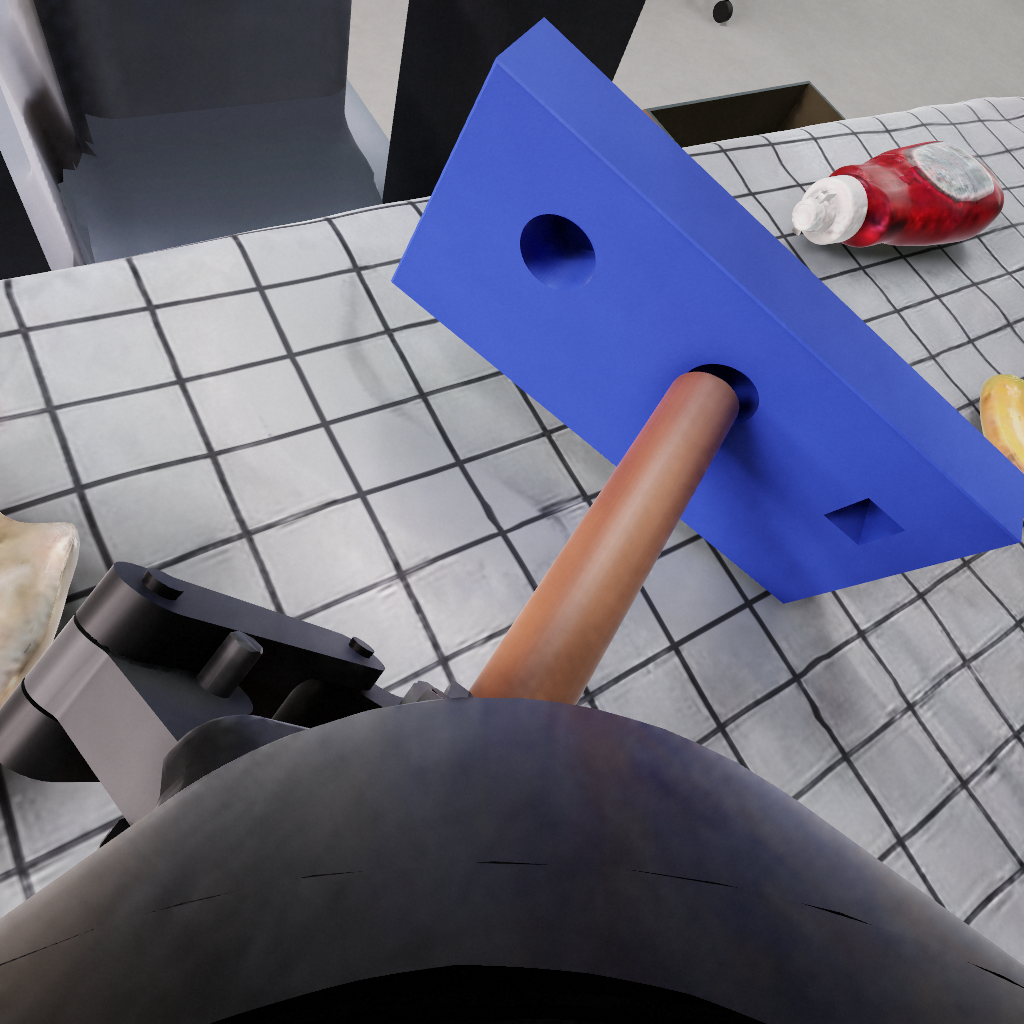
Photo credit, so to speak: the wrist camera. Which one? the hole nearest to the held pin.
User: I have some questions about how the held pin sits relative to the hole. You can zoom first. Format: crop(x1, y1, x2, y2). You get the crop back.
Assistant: crop(570, 330, 890, 650)
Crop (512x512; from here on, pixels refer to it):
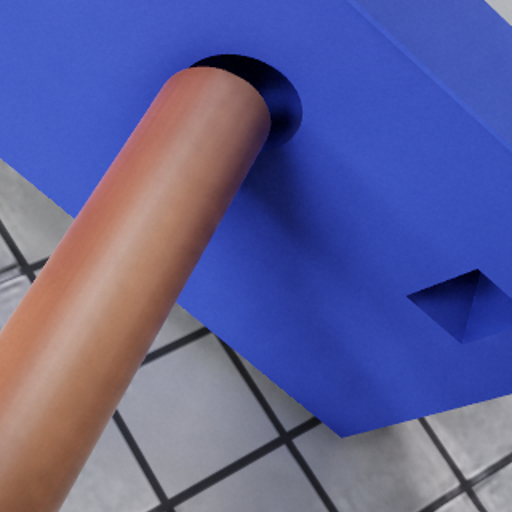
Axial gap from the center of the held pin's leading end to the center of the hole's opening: 2 mm
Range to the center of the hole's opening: 25.9 cm
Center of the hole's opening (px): [237, 105]
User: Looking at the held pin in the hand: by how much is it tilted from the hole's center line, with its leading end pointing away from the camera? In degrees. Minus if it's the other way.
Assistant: +1
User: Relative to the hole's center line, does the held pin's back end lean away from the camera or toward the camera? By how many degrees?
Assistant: Toward, 1 degree
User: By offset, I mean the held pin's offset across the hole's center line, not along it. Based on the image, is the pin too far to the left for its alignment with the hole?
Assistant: Yes
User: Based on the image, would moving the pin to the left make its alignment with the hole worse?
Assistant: Yes
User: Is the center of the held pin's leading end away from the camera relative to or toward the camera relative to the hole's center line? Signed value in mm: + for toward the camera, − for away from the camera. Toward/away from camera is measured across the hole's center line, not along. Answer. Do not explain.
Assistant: -2
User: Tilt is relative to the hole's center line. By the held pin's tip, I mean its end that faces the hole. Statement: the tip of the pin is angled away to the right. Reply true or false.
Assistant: true
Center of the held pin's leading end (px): [215, 111]
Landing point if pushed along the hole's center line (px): [218, 104]
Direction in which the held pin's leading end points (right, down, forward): [0.51, -0.69, 0.51]
